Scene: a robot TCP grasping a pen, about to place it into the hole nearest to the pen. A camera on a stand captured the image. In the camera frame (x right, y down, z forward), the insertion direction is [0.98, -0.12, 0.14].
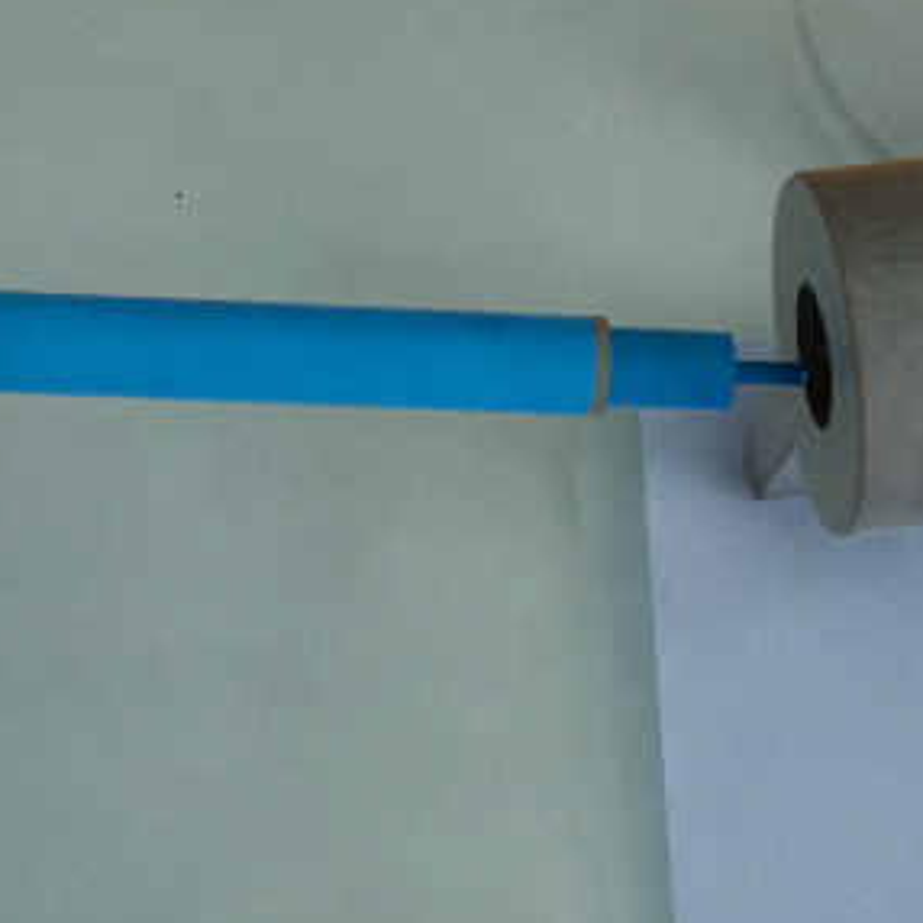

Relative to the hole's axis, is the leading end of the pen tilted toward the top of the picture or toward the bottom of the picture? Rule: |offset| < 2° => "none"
Down
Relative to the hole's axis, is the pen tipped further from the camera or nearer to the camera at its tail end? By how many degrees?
Nearer, 1°
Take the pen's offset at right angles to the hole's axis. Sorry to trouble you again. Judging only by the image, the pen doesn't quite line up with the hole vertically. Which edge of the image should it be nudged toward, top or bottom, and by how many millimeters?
Top, 2.1 mm
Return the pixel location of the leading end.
[808, 375]
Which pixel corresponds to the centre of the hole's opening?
[813, 355]
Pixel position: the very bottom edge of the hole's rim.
[823, 430]
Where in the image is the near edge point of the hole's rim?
[829, 353]
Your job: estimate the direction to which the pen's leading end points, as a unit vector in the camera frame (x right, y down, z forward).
[0.99, 0.04, 0.16]
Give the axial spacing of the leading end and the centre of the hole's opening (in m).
0.0008 m
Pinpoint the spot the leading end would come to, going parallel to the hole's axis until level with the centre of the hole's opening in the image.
[816, 374]
